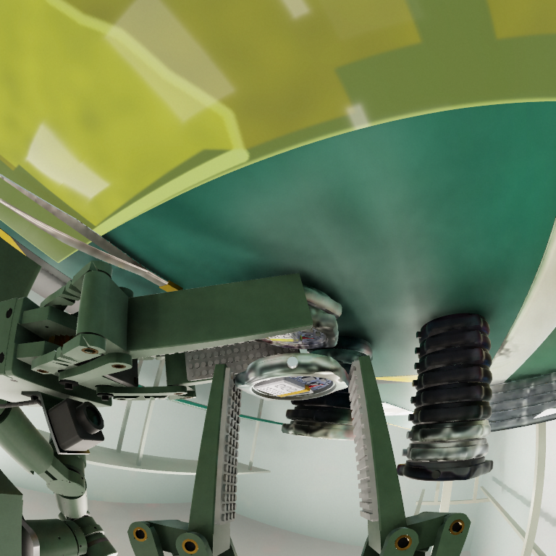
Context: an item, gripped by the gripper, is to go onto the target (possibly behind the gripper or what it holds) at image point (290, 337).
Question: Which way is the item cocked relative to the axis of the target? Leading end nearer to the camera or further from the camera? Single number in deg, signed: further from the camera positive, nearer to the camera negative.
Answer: +9
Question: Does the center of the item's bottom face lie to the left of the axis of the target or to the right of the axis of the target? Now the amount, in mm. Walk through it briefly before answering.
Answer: Leading end at (293, 370), target at (290, 337)
Gap along the axis ≈ 17.3 mm
Pushed straight on, it lands at (298, 335)
Its miss has a component of 7.7 px to the right
Scale that way ≈ 2.05 px/mm
Offset = 7.7 / 2.05 = 3.8 mm
Answer: 3.8 mm right
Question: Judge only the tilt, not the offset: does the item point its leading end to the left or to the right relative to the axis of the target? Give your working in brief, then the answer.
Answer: Leading end at (293, 370)
10 mm back along its center line: (294, 390)
If it were straight, that would be at (290, 391)
The difference has a component of 3.6 px to the right
At about 2.24 px/mm, that's 3.6 / 2.24 = 1.6 mm
Its rear end leans asin(1.6 / 10) = 9° that way, so its leading end points to the left
Answer: Left
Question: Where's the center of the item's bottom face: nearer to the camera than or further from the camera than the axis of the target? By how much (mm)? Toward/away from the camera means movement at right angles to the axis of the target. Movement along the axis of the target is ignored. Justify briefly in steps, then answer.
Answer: Leading end at (293, 370), target at (290, 337)
Gap along the axis ≈ 17.3 mm
Pushed straight on, it lands at (298, 335)
Its miss has a component of 3.0 px nearer to the camera
Scale that way ≈ 0.66 px/mm
Offset = 3.0 / 0.66 = 4.5 mm
Answer: 4.5 mm nearer
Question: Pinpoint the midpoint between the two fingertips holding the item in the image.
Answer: (293, 372)
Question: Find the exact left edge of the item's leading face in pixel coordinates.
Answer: (246, 370)
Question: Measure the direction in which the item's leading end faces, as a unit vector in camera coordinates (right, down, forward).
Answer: [-0.01, -0.78, 0.63]
